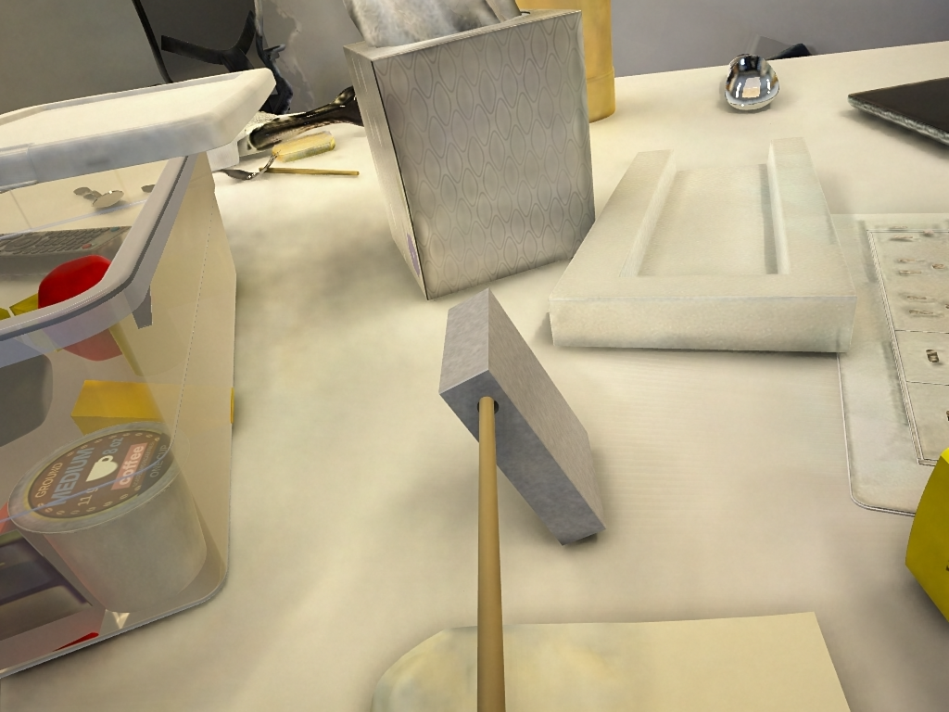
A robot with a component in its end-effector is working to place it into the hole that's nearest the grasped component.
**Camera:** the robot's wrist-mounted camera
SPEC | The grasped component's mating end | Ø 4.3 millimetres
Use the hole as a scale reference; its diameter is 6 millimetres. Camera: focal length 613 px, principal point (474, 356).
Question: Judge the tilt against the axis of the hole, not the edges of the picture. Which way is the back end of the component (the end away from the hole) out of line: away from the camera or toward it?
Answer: Away from the camera

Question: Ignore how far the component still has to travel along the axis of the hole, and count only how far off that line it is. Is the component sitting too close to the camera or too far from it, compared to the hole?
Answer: Too close

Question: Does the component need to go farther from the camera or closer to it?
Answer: Farther from the camera, by 4.4 mm.

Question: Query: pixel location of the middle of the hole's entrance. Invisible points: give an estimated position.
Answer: (487, 407)

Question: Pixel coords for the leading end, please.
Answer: (486, 400)

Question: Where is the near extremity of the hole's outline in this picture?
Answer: (487, 398)

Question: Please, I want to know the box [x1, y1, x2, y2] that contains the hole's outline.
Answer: [476, 398, 498, 415]

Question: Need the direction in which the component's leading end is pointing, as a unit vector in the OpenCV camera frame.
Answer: [0.00, -0.68, 0.73]

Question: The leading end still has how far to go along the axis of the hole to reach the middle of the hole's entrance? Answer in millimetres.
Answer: 3.0 mm

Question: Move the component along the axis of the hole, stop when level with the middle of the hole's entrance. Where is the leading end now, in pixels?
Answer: (486, 394)

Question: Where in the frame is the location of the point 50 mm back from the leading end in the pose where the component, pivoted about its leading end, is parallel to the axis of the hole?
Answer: (485, 558)

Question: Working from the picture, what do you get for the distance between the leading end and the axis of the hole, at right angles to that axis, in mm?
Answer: 4.5 mm
